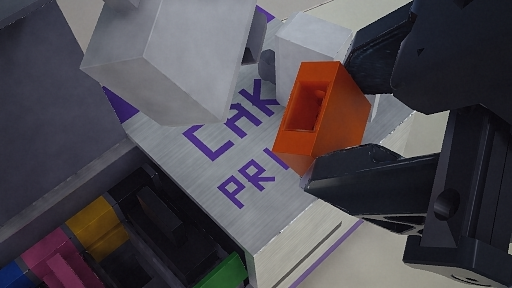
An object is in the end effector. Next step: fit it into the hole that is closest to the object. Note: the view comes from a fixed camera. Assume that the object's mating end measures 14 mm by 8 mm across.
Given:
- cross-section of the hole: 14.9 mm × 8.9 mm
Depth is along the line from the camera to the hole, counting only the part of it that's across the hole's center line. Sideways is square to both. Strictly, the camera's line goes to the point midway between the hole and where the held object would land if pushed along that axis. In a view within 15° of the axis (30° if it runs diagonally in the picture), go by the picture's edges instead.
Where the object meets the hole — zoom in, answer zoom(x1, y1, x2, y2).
zoom(170, 0, 370, 200)
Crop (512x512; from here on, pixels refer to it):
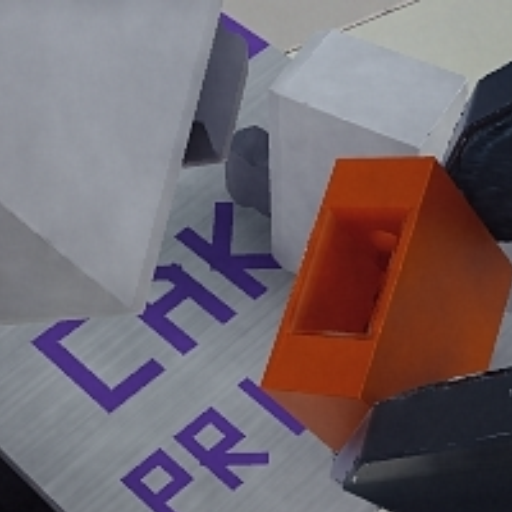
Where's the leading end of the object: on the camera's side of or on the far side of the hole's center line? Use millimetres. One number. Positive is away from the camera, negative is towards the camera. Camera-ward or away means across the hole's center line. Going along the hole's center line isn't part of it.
2
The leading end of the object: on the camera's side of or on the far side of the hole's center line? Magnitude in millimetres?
2 mm to the far side
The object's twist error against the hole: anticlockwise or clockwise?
The twist error is anticlockwise.
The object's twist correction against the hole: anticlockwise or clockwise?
The twist correction is clockwise.
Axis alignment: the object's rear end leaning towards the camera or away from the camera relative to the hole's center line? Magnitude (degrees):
0°
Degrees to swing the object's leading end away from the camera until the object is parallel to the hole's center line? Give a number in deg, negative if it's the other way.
0
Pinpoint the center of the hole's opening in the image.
[348, 270]
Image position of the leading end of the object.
[218, 120]
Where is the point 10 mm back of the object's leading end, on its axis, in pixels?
[165, 64]
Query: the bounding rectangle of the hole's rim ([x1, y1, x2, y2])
[293, 211, 404, 334]
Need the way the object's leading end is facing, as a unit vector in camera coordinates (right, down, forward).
[0.52, 0.43, 0.74]
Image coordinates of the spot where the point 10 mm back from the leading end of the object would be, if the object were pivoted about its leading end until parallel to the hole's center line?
[164, 64]
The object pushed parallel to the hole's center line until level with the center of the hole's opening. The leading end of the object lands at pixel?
[344, 254]
